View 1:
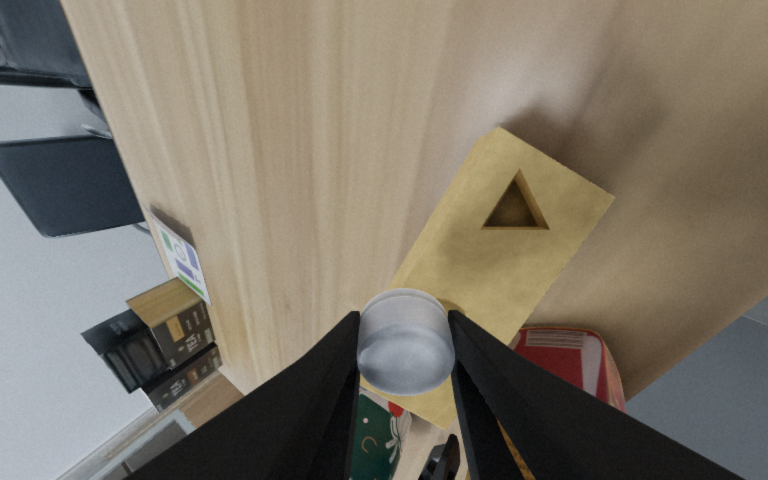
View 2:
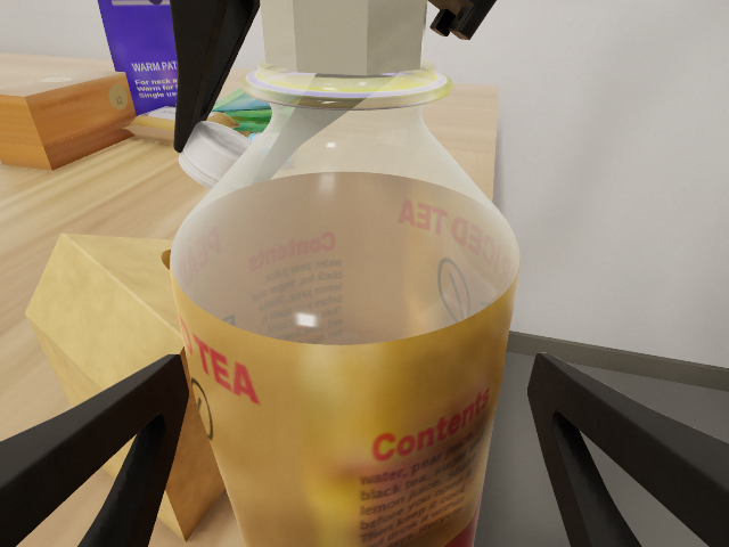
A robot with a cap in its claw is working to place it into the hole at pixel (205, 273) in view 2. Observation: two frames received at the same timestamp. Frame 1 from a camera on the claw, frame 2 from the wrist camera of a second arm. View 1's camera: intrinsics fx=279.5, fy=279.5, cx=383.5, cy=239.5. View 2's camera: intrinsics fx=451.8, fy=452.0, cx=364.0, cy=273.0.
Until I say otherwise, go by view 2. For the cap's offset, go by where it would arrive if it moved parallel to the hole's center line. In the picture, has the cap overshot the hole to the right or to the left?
It has overshot to the left.
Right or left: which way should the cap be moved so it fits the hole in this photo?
right
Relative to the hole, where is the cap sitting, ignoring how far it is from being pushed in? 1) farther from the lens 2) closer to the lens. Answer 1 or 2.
1
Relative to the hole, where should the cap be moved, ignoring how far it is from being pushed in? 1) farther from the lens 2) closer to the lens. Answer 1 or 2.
2
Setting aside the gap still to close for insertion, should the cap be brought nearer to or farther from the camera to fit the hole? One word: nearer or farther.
nearer
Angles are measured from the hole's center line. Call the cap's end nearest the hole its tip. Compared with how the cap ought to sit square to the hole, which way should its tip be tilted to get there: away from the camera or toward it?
Toward it
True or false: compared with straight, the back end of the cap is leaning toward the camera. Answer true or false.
true
